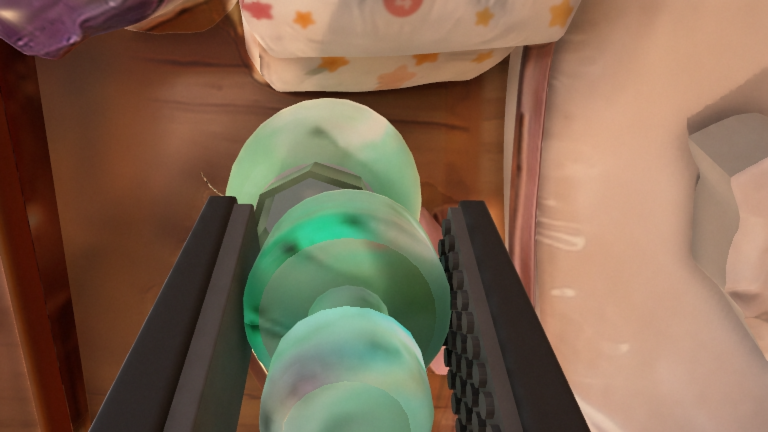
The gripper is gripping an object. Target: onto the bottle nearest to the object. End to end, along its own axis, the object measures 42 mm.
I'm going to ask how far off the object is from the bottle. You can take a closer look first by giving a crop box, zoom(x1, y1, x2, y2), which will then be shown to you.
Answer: zoom(200, 72, 560, 432)
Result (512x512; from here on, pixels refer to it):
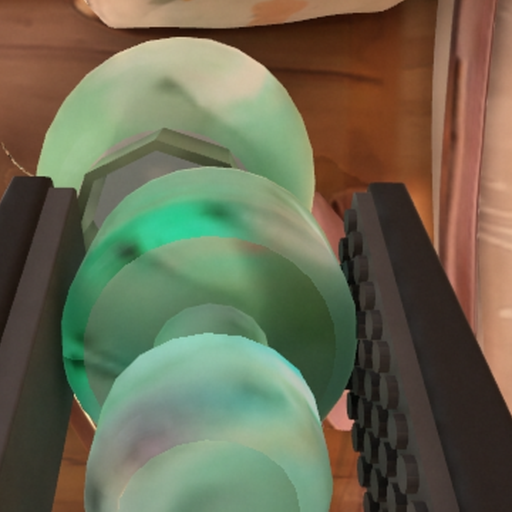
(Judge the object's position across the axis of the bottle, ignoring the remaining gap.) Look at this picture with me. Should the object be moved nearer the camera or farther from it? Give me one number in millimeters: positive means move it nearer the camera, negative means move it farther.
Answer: +4 mm
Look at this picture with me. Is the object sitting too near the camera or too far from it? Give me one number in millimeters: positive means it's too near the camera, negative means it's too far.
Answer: -4 mm
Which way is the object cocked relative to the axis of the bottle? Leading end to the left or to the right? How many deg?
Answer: 1 degree left
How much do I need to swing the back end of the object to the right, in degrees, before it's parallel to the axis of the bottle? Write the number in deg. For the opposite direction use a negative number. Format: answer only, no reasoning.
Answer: -1
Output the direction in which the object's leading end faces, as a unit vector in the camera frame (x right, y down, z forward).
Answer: [-0.07, -0.30, 0.95]
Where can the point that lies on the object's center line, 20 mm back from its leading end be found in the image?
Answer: (211,363)
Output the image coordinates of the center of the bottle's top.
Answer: (164,238)
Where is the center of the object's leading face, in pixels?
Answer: (211,286)
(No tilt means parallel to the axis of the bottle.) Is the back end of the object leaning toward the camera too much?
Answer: No
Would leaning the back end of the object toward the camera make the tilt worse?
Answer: No
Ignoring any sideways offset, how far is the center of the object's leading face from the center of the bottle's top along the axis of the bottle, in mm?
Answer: 6 mm
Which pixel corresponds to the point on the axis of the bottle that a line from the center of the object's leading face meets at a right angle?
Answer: (160,251)
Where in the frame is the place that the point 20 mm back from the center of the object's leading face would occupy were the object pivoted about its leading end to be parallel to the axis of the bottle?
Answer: (209,351)
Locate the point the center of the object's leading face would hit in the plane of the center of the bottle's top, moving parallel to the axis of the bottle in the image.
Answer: (212,271)
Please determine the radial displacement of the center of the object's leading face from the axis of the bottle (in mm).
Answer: 8
